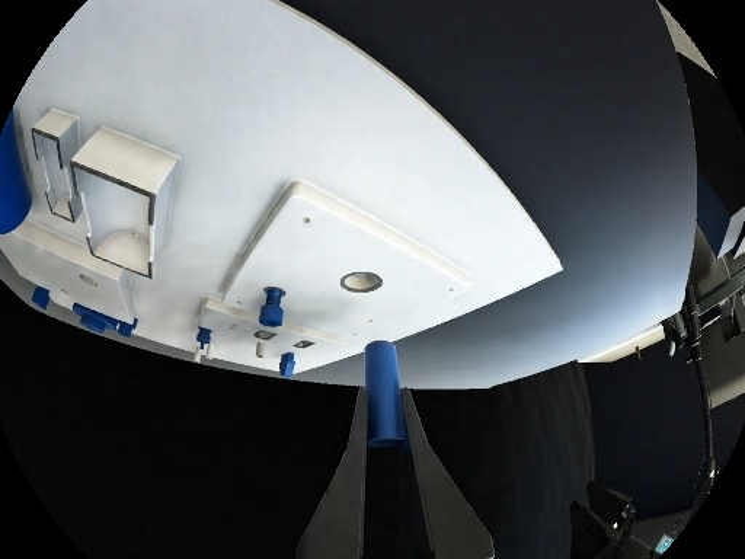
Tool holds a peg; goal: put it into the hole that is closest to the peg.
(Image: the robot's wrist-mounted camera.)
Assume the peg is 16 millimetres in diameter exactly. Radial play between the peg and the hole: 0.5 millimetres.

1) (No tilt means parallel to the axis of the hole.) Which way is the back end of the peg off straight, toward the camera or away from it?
Toward the camera, by 18°.
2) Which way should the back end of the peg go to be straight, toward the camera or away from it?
Away from the camera, by 18°.
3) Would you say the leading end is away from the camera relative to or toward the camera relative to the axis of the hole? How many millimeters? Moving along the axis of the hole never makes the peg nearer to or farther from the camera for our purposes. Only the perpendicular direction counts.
Away, 13.8 mm
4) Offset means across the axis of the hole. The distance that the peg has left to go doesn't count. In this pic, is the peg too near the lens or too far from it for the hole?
Too far
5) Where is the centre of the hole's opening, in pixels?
(361, 282)
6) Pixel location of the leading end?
(379, 348)
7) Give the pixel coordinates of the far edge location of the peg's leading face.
(379, 357)
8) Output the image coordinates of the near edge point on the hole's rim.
(360, 274)
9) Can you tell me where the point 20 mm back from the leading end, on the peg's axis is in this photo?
(381, 383)
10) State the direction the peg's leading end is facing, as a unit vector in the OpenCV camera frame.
[-0.03, -0.66, 0.75]
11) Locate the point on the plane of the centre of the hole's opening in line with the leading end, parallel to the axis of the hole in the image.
(377, 294)
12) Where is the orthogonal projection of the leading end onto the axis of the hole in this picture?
(361, 341)
